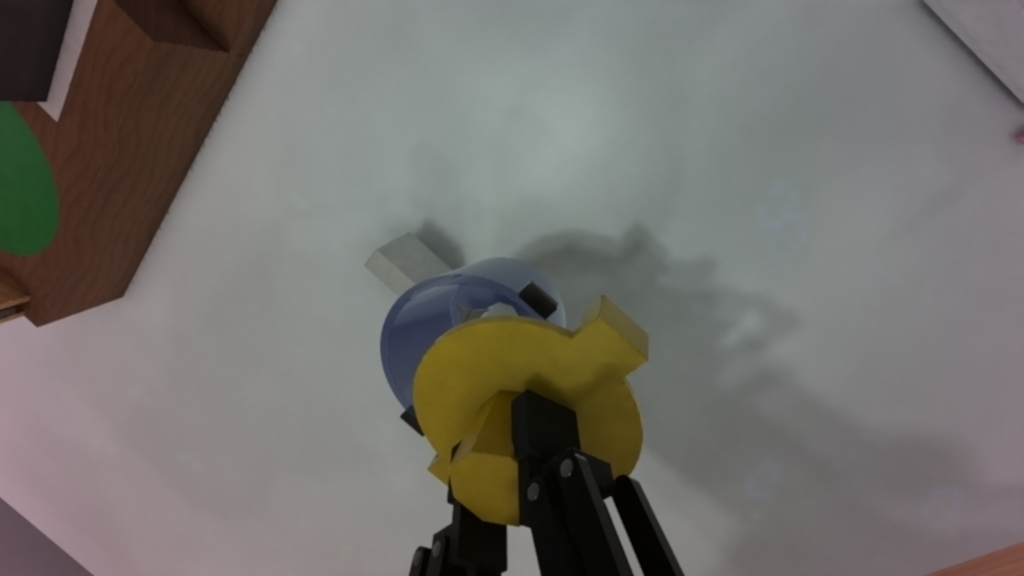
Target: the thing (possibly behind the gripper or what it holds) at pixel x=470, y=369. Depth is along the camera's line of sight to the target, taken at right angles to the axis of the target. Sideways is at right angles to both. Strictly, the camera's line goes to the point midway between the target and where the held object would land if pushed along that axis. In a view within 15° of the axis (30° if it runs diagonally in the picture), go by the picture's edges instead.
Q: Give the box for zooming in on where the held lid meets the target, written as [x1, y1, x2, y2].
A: [310, 26, 860, 576]
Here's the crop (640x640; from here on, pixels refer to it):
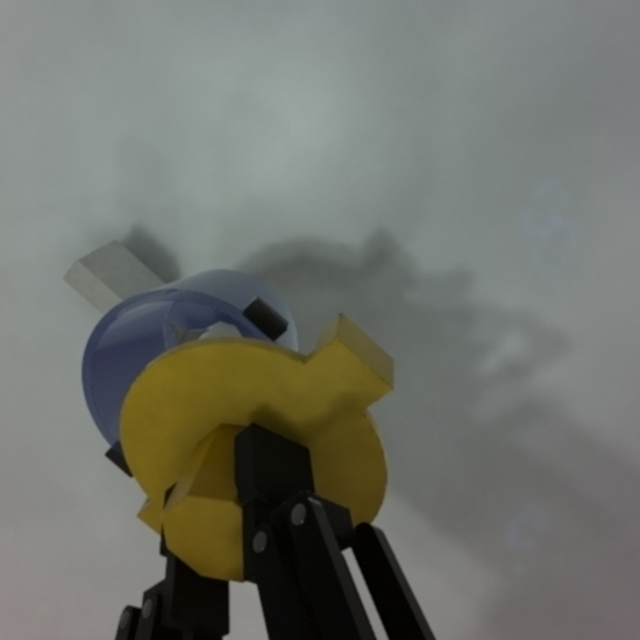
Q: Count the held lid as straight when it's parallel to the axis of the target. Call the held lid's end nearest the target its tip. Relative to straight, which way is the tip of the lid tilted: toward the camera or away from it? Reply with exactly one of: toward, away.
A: toward
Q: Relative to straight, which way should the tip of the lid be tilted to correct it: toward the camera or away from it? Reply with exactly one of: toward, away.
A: away
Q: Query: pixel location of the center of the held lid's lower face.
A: [255, 432]
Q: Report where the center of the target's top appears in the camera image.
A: [186, 400]
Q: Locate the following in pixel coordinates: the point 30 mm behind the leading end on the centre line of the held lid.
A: [224, 518]
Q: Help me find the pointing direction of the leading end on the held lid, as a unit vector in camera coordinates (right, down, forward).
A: [0.27, -0.43, 0.86]
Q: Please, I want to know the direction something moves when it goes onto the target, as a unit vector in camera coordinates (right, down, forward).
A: [0.25, -0.35, 0.90]
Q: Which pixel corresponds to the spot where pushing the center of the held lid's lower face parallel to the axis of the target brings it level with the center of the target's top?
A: [260, 419]
